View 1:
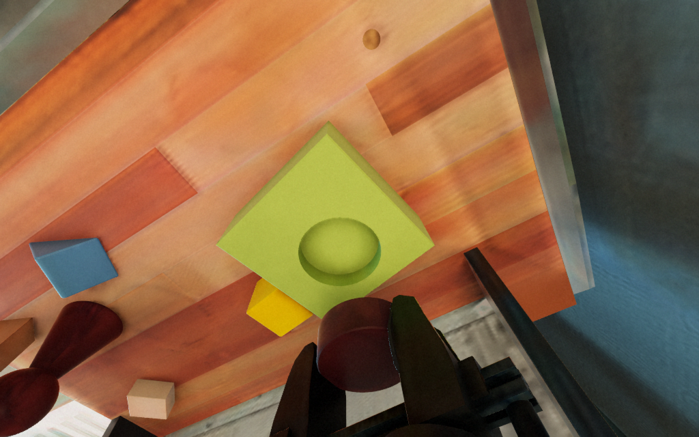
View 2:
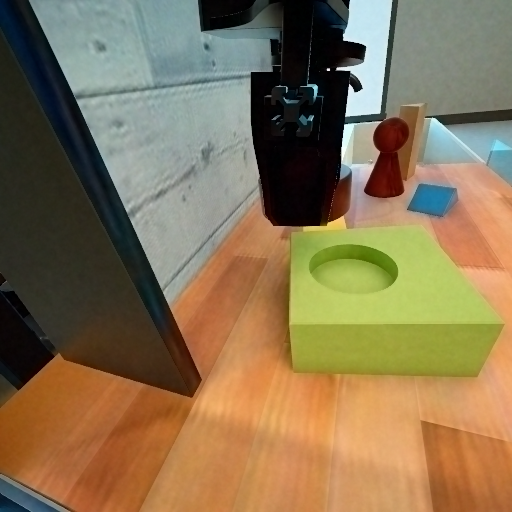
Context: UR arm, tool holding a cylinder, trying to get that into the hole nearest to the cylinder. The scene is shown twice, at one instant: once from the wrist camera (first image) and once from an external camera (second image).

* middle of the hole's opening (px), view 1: [340, 254]
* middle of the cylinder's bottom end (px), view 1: [363, 329]
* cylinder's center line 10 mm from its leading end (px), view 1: [365, 349]
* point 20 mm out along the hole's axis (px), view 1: [340, 279]
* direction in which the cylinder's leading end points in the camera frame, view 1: [-0.05, -0.47, 0.88]
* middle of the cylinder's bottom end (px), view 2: [304, 207]
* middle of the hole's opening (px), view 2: [351, 266]
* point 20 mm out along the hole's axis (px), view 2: [354, 230]
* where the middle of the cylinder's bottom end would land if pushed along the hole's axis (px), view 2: [306, 260]
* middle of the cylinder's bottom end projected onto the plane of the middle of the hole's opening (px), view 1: [358, 284]
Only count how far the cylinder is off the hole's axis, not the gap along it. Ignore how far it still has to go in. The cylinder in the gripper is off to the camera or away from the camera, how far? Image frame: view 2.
Away from the camera, 4.3 mm.
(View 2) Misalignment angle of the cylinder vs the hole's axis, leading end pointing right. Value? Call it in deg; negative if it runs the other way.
1
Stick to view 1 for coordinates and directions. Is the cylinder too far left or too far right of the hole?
right
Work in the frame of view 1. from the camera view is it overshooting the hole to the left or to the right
to the right
